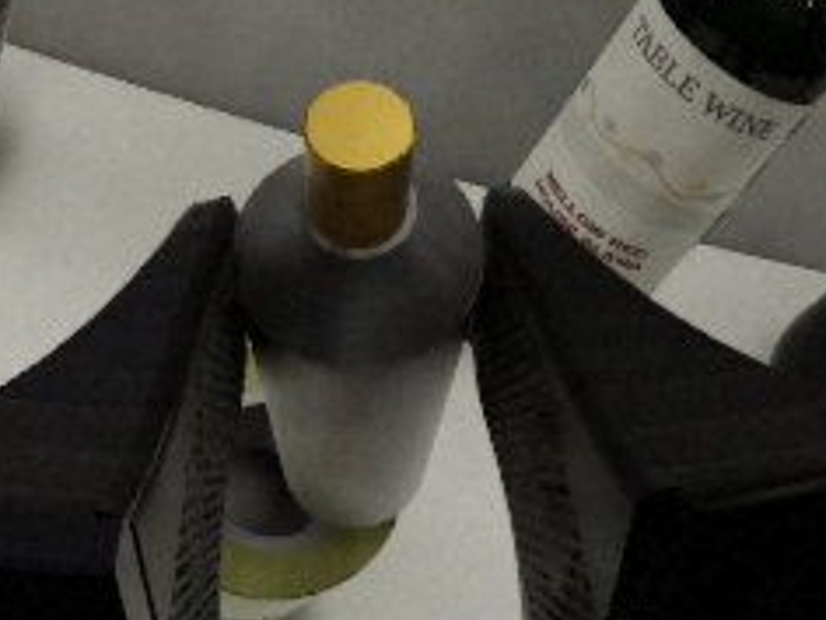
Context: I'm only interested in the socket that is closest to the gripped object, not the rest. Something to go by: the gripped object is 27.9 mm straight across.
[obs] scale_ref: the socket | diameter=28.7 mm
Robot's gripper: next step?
Tilt the gripped object's back end 12° to the right, pivoting on its leading end. Shift the gripped object 16 mm to the left and 1 mm toward the bottom of the picture. Then guide it straight in.
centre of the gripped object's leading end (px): (354, 461)
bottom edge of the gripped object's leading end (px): (355, 528)
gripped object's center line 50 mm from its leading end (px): (356, 385)
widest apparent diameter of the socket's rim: 144 px
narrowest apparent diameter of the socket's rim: 133 px
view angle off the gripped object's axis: 14°

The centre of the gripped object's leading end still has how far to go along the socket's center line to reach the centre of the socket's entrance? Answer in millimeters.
Can't tell exactly at this size: probably 1 to 23 mm. A closer look would help.
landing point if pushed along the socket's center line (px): (349, 466)
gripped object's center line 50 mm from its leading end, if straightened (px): (424, 387)
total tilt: 12°
